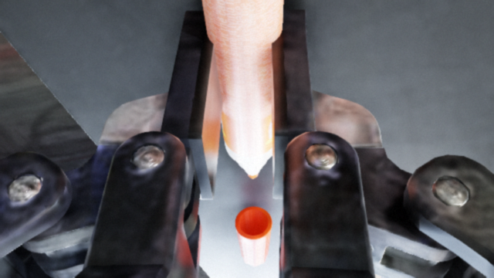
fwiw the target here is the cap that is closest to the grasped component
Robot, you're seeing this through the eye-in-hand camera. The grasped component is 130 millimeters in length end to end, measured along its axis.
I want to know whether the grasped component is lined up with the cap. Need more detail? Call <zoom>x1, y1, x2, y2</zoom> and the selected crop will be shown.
<zoom>140, 98, 320, 278</zoom>
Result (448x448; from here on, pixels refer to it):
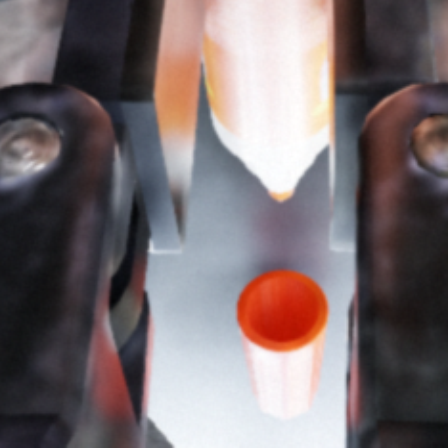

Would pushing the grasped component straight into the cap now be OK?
Not yet. Swing the grasped component's rear end 10 degrees farther from the camera, pivoting on its leading end. Shift the grasped component 4.6 mm closer to the camera. Then push it straight in.
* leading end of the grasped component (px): (281, 197)
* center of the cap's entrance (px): (282, 308)
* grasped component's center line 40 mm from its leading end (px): (272, 44)
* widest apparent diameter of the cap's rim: 73 px
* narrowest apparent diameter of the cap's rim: 64 px
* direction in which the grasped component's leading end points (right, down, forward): [0.04, 0.50, 0.87]
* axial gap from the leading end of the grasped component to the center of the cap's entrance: 23.1 mm
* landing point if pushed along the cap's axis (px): (283, 282)
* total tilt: 10 degrees
